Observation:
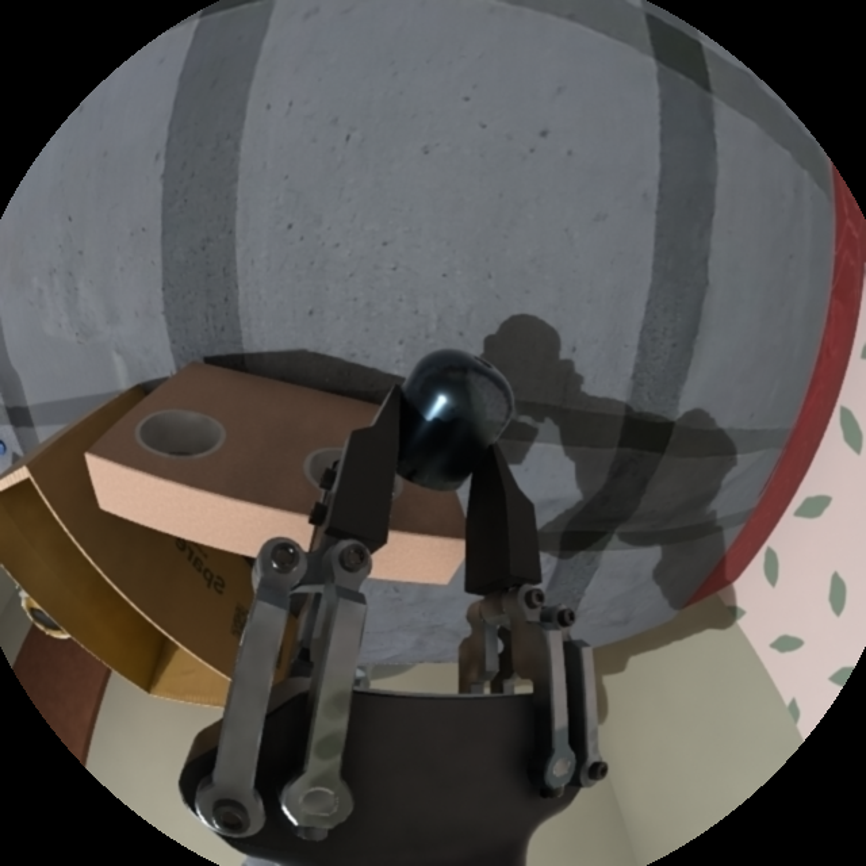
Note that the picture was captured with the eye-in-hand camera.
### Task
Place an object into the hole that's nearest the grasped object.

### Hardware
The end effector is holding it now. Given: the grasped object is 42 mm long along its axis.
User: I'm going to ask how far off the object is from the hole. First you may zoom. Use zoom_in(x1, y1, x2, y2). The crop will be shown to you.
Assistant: zoom_in(190, 260, 550, 620)
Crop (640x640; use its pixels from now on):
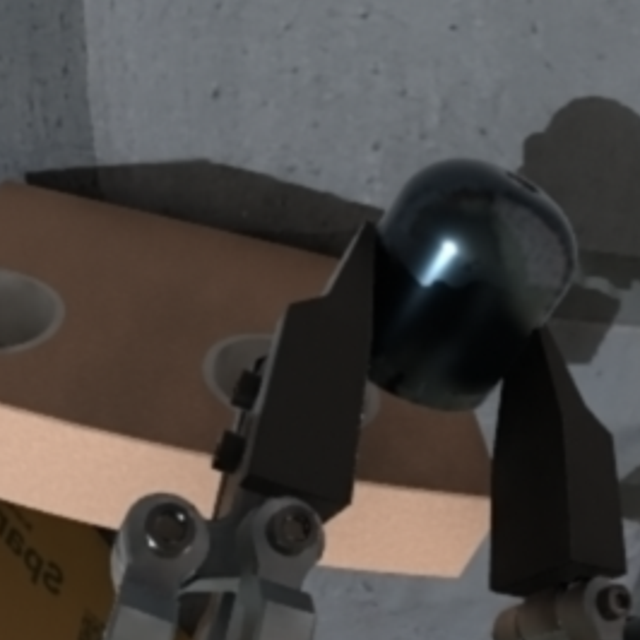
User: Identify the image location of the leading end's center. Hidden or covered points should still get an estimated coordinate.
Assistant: [409, 353]
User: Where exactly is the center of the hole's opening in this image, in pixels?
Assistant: [292, 379]
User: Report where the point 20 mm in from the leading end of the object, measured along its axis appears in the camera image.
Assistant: [460, 277]
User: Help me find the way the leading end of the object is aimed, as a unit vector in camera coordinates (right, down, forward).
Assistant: [-0.50, 0.76, 0.43]
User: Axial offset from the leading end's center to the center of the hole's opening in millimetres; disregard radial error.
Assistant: 21.7 mm
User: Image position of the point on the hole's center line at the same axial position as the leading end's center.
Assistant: [315, 301]
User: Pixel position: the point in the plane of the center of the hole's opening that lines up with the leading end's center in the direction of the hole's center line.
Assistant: [378, 431]
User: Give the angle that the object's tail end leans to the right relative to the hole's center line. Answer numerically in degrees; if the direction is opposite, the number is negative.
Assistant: 10
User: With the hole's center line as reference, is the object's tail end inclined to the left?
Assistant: No
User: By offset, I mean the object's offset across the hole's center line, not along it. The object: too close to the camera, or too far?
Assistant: Too close
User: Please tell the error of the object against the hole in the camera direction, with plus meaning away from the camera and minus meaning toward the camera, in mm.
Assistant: -8.0 mm
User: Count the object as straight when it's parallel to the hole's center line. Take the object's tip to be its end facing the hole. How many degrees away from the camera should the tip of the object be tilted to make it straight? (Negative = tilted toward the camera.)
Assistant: -2°
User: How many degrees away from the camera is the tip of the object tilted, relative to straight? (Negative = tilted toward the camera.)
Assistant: 2°
